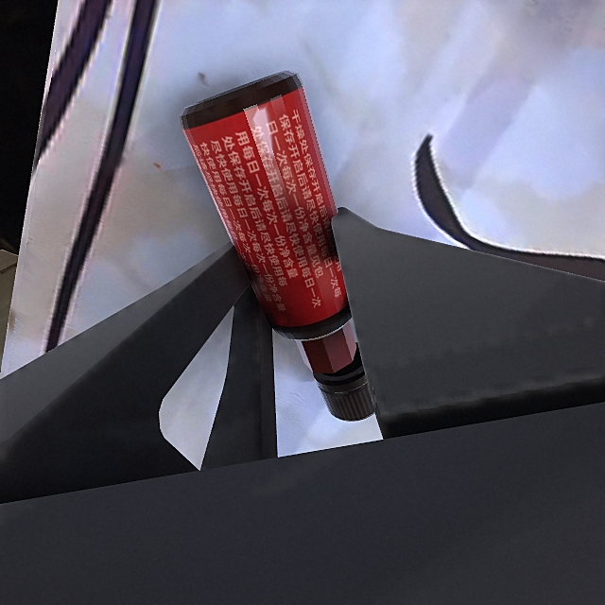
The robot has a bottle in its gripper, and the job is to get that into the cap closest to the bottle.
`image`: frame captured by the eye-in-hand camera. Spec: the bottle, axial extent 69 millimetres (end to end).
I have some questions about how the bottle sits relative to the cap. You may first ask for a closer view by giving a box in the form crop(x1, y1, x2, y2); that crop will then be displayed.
crop(130, 160, 440, 470)
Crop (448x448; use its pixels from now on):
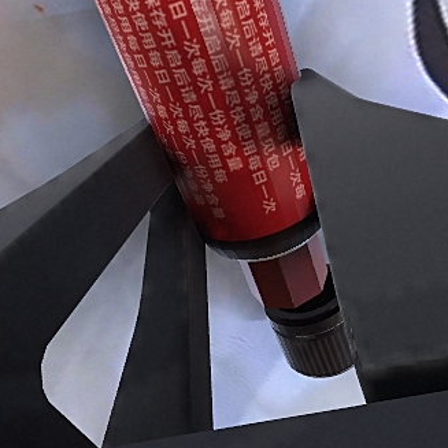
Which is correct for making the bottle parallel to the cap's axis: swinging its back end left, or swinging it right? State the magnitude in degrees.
1° left
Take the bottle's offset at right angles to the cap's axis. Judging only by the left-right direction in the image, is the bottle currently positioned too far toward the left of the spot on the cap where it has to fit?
Yes
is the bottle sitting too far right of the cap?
no
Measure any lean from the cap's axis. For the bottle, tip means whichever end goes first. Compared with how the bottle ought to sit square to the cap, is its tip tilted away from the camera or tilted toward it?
Away from the camera
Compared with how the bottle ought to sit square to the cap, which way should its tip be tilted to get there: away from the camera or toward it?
Toward it
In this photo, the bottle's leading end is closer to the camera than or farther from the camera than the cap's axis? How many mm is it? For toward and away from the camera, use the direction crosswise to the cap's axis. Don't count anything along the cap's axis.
6.5 mm closer
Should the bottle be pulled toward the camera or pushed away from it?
pushed
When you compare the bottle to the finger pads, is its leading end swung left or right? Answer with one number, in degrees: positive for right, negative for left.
0
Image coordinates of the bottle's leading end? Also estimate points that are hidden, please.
[289, 281]
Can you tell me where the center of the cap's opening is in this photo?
[307, 289]
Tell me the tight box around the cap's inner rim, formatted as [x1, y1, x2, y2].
[273, 268, 341, 313]
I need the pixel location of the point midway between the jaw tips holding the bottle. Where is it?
[242, 121]
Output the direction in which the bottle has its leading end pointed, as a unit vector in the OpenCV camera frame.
[0.30, 0.81, 0.51]
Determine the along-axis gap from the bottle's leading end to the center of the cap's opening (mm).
7.7
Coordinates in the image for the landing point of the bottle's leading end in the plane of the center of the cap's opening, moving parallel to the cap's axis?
[301, 312]
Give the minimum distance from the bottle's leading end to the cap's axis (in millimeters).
7.0
